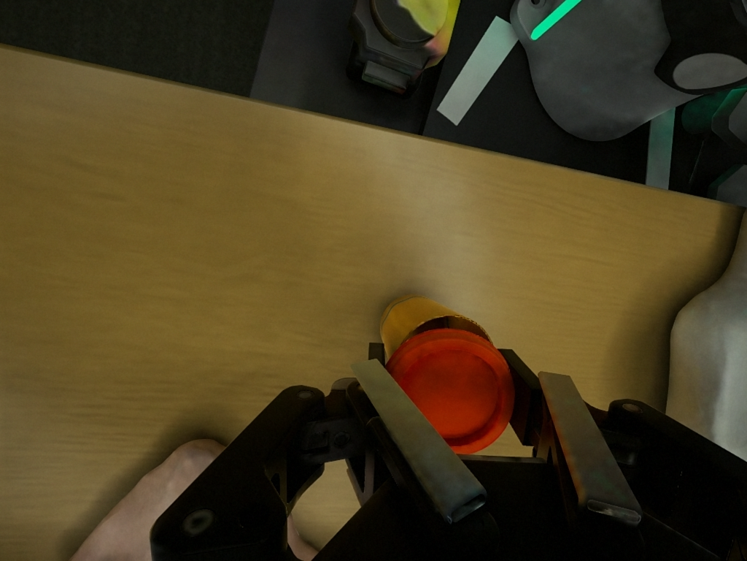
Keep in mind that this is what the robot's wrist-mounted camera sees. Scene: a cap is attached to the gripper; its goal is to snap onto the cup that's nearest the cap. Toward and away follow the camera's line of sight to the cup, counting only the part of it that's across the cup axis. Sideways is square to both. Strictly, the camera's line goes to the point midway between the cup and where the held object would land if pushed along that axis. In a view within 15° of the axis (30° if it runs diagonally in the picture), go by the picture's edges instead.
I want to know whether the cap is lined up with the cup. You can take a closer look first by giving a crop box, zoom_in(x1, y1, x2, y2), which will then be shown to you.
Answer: zoom_in(300, 260, 530, 490)
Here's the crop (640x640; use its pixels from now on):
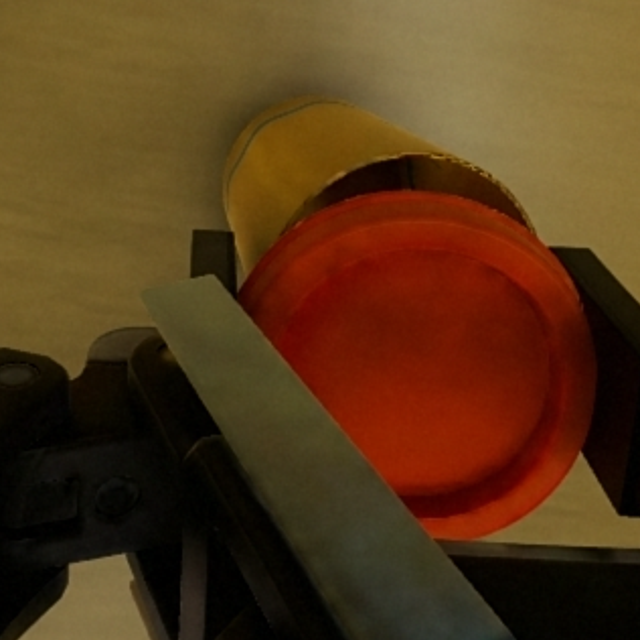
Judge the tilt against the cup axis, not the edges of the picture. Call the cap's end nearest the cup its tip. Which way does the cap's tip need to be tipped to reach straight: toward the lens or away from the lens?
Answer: Toward the lens, by 6°.
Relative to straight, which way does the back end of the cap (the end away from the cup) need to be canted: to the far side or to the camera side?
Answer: Far side
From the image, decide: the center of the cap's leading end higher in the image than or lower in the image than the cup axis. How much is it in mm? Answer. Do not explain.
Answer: Lower, 8 mm
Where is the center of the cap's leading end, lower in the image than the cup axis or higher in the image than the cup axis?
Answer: Lower
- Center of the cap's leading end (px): (405, 362)
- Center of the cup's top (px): (409, 295)
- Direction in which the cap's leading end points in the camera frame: [-0.03, -0.19, 0.98]
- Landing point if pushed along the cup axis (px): (385, 342)
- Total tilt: 12°
